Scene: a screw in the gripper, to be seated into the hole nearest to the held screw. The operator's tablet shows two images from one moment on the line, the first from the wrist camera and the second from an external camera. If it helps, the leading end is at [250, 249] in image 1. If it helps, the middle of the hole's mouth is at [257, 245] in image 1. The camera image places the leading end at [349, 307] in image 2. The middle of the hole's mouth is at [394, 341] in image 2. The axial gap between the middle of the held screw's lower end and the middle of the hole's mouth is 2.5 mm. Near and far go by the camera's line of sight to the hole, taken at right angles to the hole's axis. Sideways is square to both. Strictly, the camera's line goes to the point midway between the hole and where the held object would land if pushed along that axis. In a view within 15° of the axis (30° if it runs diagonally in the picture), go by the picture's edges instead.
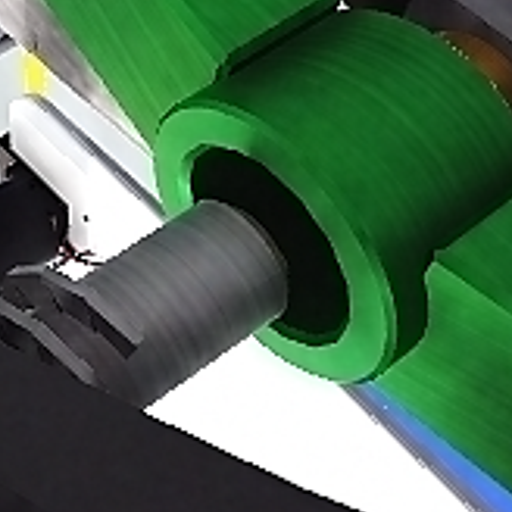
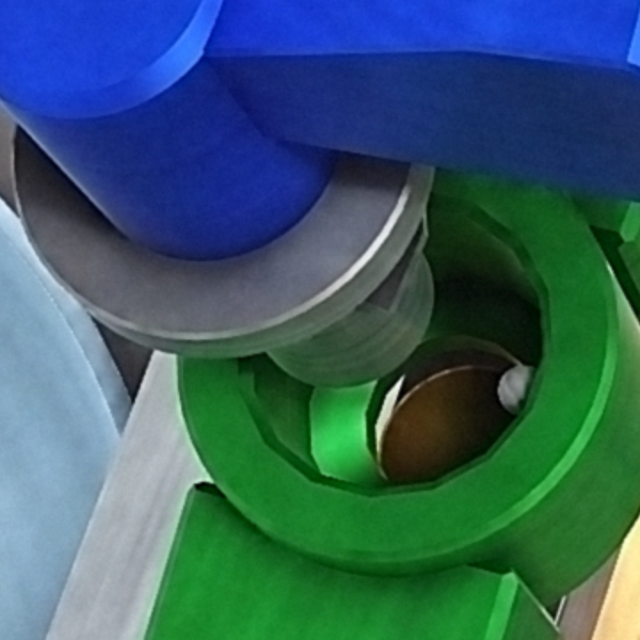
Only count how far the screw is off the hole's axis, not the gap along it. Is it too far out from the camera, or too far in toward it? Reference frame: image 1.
Too far in toward the camera, 2.9 mm.

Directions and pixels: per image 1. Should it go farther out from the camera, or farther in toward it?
Farther out from the camera, 2.9 mm.

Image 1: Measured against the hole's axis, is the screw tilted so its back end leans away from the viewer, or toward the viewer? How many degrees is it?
1° away
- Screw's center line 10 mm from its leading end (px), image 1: [163, 307]
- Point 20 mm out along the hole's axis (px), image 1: [88, 361]
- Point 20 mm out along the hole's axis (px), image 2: [311, 231]
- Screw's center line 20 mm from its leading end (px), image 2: [265, 200]
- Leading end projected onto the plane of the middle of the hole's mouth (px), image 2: [359, 320]
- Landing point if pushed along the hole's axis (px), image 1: [270, 236]

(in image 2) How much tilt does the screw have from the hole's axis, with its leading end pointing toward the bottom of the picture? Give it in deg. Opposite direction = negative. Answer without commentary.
-1
